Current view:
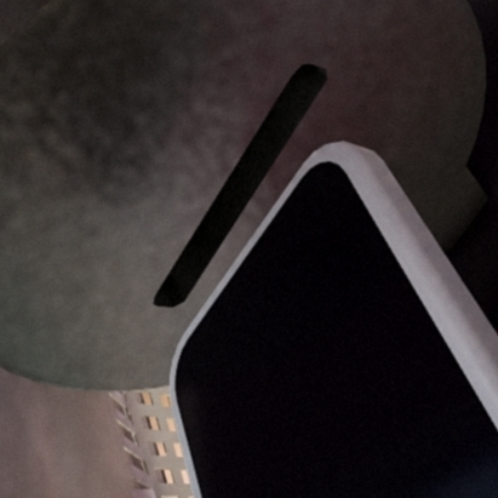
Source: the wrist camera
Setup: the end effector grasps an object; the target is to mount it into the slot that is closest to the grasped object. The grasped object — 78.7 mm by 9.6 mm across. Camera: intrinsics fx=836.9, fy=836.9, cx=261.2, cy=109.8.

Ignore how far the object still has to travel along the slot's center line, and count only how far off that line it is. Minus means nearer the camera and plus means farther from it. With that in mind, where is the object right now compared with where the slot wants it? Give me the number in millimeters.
-5.8 mm

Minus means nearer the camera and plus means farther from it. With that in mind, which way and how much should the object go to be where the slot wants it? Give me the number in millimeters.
+5.8 mm

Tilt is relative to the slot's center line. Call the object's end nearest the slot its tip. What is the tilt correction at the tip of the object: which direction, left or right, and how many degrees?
Left, 5°

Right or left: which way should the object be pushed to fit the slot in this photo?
It should be pushed to the right.

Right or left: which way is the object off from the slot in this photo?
It's off to the left.

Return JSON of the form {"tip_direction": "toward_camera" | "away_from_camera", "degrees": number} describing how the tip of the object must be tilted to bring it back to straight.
{"tip_direction": "toward_camera", "degrees": 4}

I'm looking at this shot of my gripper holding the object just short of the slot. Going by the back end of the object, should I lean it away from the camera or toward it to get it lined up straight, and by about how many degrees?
Away from the camera, 4°

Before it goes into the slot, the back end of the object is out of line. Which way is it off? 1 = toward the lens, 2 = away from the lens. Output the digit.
1
